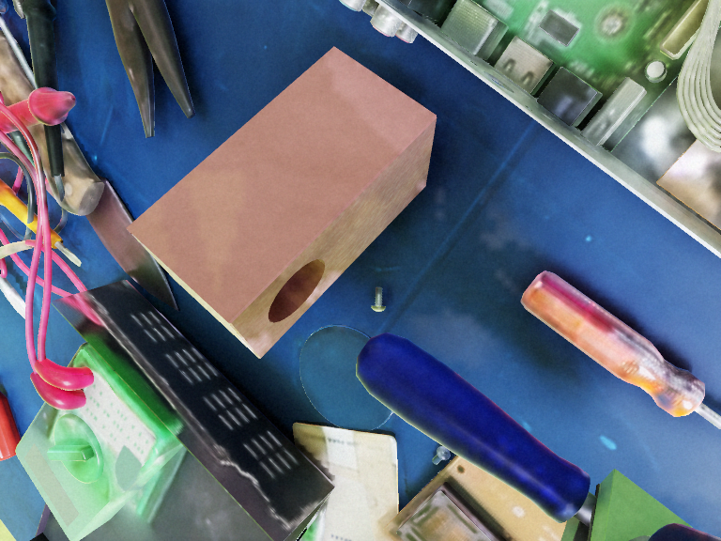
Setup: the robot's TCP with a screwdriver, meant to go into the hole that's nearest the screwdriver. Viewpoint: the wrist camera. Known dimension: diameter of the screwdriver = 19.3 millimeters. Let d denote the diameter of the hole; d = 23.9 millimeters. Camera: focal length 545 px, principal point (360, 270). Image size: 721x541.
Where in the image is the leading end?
(363, 348)
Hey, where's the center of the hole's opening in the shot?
(297, 291)
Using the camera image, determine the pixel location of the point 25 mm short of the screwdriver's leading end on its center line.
(436, 400)
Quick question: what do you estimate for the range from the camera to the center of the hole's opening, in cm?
16.4 cm
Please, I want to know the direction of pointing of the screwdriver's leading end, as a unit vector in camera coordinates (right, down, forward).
[-0.81, -0.57, 0.13]
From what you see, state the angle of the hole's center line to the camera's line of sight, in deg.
71
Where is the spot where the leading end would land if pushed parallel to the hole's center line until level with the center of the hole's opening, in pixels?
(297, 291)
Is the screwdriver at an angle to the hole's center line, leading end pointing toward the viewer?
Yes
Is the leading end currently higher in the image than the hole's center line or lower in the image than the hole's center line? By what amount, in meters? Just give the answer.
0.0000 m
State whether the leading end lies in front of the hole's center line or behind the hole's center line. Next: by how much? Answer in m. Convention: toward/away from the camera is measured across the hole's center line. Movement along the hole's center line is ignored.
0.0001 m in front
